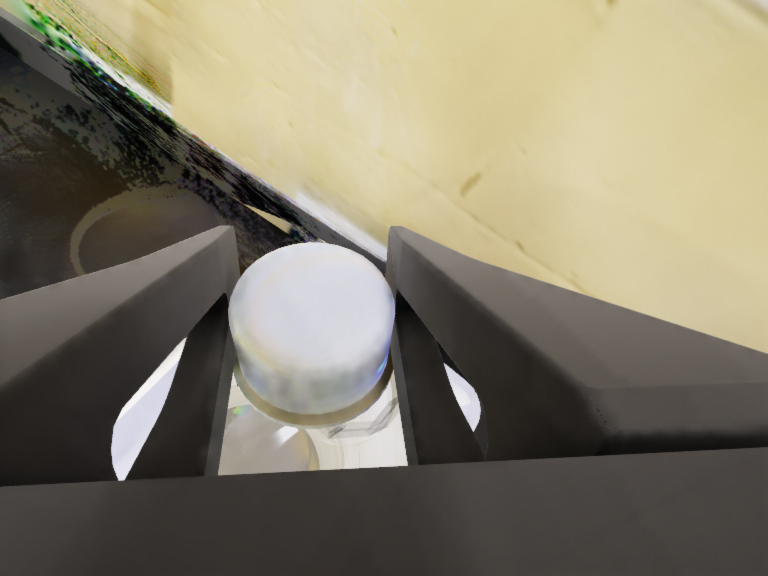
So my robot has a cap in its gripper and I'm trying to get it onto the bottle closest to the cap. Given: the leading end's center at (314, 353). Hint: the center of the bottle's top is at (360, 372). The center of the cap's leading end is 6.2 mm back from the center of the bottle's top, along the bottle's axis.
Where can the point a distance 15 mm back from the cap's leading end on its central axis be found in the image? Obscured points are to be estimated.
(313, 309)

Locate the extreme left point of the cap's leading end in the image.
(232, 355)

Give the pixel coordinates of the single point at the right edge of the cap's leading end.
(394, 351)

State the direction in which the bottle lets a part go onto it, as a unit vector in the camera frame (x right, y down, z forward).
[-0.30, 0.39, 0.87]

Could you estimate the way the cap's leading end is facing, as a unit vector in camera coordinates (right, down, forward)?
[-0.08, 0.63, 0.77]

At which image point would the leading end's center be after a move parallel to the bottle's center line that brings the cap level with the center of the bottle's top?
(309, 361)

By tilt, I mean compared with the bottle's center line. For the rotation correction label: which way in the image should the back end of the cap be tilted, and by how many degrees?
Right, 12°

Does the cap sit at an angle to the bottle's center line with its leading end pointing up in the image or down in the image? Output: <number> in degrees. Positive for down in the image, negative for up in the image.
15

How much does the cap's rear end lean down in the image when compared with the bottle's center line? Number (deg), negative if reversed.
-15

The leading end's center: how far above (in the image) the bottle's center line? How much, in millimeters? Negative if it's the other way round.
2

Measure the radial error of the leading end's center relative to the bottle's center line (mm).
12 mm
